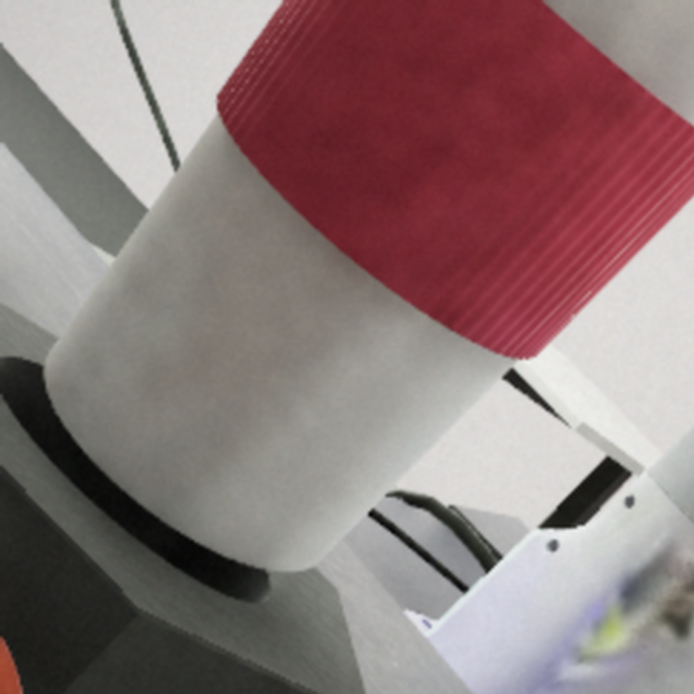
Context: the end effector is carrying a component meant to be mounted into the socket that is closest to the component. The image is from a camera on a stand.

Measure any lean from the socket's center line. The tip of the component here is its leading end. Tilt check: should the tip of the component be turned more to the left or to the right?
left
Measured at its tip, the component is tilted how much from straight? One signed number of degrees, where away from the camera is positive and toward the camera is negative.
+8°
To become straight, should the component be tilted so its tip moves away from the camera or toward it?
It should be tilted so its tip moves toward the camera.
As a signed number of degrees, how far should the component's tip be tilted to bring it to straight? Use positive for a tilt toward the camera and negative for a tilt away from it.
+8°
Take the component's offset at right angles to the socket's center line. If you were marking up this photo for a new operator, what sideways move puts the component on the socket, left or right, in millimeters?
Left, 4.4 mm
